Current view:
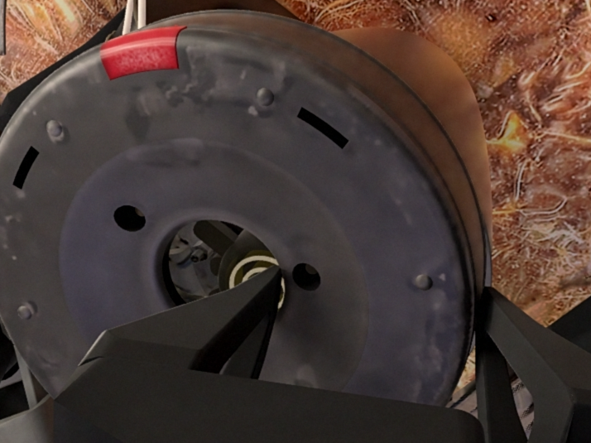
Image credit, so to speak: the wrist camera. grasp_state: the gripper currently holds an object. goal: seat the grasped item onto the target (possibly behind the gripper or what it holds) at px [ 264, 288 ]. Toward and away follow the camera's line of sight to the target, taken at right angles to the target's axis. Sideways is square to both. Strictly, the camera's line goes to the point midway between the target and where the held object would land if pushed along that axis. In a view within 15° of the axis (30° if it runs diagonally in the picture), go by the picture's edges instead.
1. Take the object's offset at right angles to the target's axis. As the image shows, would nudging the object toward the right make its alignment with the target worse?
No
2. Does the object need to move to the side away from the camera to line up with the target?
Yes
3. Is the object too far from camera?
No
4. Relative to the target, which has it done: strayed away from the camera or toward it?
toward
